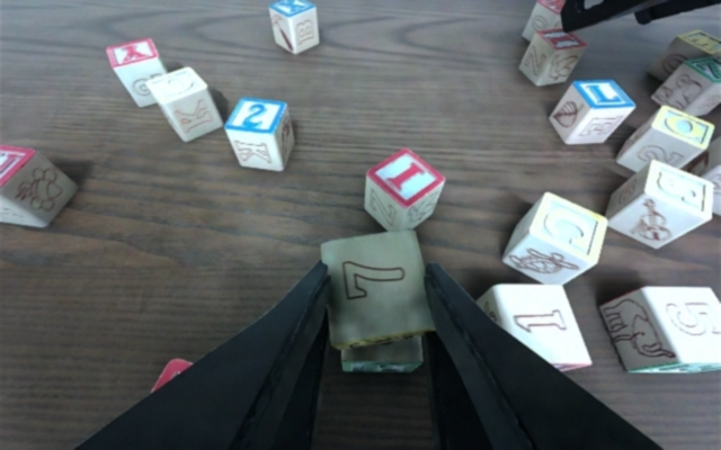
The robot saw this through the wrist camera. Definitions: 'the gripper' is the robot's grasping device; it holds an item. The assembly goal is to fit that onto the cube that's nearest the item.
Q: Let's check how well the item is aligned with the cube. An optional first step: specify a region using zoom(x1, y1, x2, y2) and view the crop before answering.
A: zoom(290, 180, 490, 380)
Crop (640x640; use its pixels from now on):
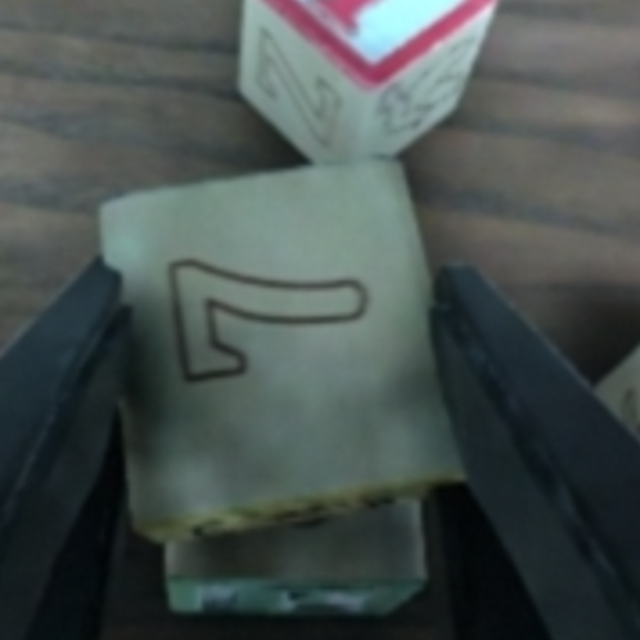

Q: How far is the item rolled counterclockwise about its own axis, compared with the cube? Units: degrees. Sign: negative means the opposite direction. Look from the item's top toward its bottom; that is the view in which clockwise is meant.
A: 9

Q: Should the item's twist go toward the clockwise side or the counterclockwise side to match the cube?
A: clockwise

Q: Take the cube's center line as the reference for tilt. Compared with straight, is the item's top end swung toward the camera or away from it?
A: The top end is swung toward the camera.

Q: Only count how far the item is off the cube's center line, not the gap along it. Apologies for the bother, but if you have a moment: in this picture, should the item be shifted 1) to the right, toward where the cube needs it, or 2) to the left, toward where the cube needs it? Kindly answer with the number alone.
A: 1

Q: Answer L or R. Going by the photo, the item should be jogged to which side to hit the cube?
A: R

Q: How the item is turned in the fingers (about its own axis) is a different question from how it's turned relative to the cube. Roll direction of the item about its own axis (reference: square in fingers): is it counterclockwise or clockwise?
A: counterclockwise

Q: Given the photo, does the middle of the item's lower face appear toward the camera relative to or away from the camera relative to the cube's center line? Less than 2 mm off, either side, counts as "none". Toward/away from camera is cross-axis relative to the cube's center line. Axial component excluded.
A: away

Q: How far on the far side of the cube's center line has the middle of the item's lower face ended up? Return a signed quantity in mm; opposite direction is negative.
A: 4.6

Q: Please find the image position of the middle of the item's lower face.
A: x=268, y=386

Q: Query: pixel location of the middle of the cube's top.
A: x=294, y=445

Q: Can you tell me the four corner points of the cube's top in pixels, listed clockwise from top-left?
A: x=179, y=323, x=403, y=328, x=427, y=584, x=169, y=580

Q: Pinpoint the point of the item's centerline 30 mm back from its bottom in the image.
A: x=278, y=326

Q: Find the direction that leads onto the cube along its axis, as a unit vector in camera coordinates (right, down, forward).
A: [-0.03, 0.54, 0.84]

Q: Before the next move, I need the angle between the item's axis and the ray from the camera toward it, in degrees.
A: 10°

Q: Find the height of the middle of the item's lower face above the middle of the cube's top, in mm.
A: 4.1 mm

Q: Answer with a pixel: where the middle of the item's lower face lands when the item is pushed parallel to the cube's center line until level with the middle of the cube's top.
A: x=266, y=397

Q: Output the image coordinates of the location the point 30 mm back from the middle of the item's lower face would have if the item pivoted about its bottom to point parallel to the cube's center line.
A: x=289, y=281
